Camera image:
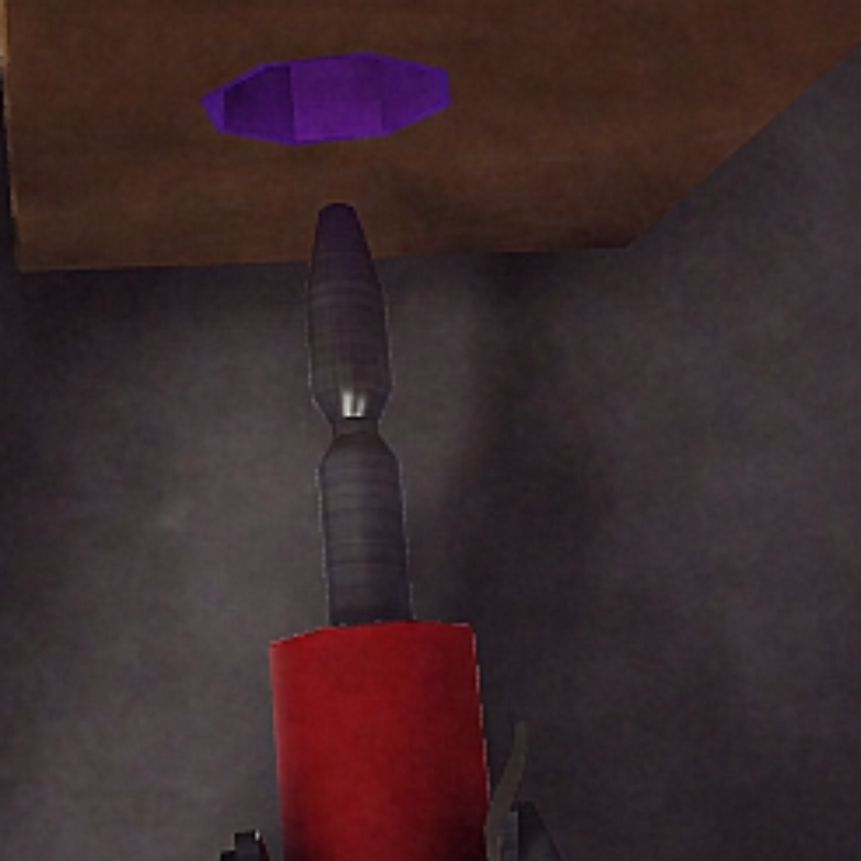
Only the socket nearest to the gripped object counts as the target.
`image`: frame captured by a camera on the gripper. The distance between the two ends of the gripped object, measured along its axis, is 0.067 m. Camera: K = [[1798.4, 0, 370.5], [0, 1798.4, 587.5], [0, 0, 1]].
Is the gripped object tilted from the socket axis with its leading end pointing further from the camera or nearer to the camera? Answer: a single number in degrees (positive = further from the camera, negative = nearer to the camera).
+7
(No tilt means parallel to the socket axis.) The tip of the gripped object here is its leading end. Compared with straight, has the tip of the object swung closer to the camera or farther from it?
farther
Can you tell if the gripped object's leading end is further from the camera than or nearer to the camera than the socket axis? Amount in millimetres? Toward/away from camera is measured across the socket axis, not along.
Further, 8 mm
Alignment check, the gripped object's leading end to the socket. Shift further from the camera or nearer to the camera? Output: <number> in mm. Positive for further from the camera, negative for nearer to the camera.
-8
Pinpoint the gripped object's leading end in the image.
(336, 208)
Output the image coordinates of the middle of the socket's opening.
(328, 101)
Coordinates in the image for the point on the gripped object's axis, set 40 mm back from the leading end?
(382, 750)
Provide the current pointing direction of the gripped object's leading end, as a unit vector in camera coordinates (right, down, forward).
[-0.08, -0.98, 0.20]
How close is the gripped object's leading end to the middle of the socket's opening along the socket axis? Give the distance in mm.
5 mm
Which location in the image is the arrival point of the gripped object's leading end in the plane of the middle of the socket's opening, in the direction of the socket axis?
(330, 138)
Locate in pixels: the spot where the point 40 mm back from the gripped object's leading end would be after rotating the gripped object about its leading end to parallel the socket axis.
(384, 753)
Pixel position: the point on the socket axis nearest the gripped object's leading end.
(334, 175)
